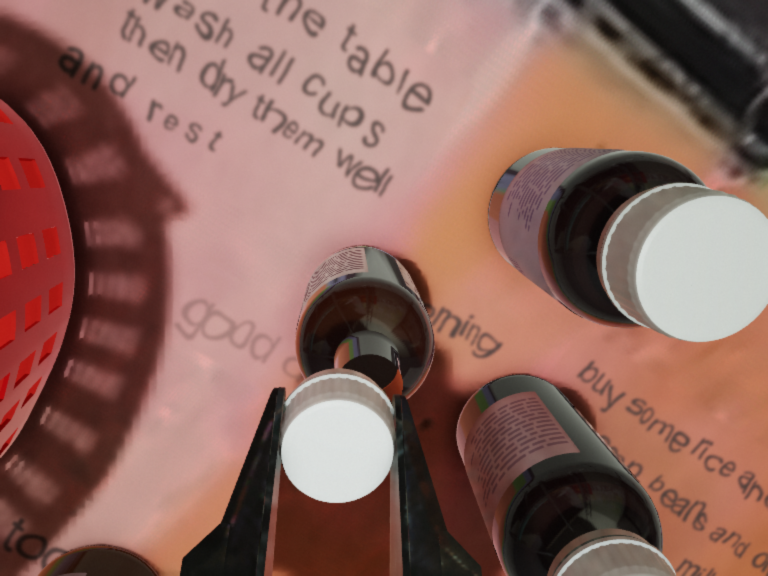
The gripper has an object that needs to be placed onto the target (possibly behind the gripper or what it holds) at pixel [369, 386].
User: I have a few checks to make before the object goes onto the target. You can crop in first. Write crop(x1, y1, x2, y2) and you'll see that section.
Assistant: crop(230, 290, 470, 530)
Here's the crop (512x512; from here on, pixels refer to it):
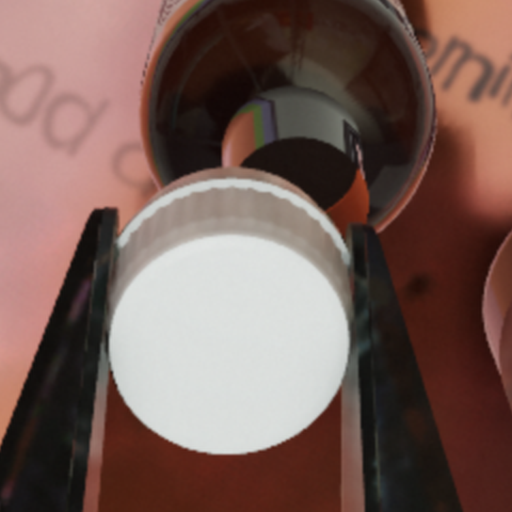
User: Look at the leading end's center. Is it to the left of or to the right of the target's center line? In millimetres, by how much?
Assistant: 6.7 mm left
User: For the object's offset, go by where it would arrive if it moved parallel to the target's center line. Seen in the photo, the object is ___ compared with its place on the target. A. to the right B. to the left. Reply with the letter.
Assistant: B
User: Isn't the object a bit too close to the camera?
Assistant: No
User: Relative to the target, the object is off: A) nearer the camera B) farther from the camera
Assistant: B
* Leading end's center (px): (230, 271)
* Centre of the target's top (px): (297, 205)
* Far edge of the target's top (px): (299, 273)
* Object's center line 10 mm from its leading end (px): (229, 319)
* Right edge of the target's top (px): (369, 202)
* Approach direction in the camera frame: [-0.06, -0.22, 0.97]
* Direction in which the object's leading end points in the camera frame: [-0.06, -0.23, 0.97]
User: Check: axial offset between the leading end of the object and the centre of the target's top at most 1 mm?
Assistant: No
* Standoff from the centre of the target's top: 9.0 mm
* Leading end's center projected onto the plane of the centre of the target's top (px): (231, 234)
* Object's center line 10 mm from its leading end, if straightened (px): (229, 318)
